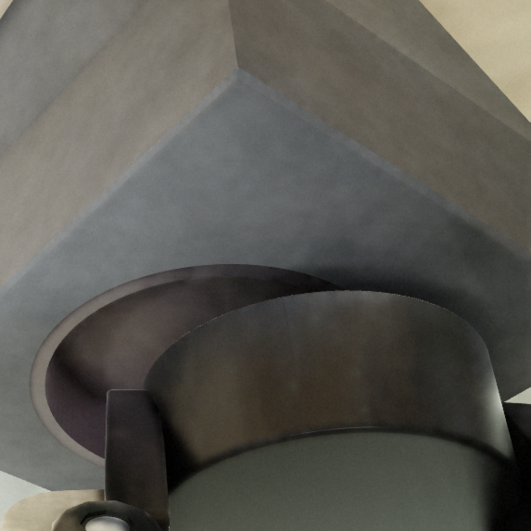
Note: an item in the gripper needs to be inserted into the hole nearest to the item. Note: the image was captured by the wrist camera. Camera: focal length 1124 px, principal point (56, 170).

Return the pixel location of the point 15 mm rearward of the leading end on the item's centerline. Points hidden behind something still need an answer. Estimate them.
(327, 484)
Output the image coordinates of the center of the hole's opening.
(211, 387)
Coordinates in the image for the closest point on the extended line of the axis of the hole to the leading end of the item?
(214, 418)
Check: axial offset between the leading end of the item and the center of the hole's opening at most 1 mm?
no
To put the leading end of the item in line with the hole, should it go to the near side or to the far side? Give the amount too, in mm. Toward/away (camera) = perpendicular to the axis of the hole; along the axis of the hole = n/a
far side, 5.6 mm
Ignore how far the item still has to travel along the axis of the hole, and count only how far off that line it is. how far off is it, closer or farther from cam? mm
closer, 5.6 mm
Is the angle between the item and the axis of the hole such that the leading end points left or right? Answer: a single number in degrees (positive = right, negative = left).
-0.6
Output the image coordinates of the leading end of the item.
(310, 388)
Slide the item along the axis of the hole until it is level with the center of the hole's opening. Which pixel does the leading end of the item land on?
(305, 355)
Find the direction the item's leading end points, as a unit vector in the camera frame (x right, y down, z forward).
[0.00, -0.75, 0.66]
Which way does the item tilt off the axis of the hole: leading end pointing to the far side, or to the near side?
near side
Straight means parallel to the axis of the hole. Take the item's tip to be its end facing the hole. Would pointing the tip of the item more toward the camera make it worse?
Yes
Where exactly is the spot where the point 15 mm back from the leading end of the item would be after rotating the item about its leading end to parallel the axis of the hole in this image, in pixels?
(325, 479)
